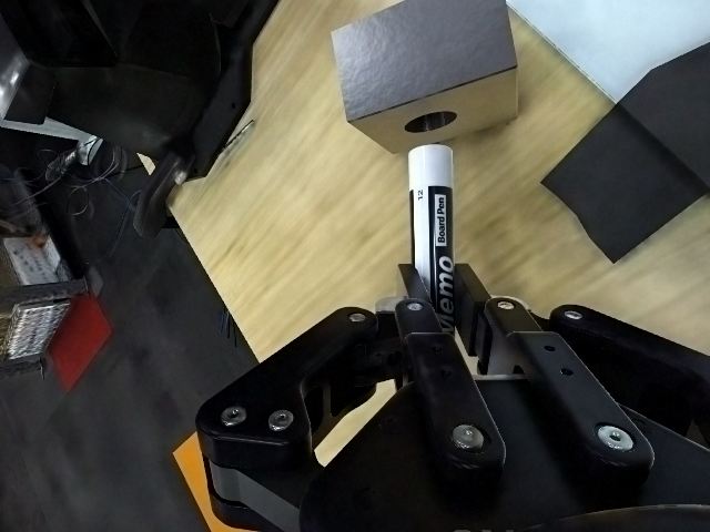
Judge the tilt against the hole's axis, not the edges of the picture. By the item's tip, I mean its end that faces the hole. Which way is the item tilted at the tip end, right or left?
Right
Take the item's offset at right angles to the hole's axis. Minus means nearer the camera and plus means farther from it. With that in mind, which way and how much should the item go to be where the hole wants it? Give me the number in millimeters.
+4.1 mm
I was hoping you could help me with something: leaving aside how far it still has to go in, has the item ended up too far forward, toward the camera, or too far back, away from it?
forward
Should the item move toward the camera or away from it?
away
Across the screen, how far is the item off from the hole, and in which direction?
2.3 mm to the left
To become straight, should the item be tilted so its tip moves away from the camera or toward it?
It should be tilted so its tip moves toward the camera.
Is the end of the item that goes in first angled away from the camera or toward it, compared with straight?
away
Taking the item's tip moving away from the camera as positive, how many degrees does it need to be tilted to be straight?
-7°
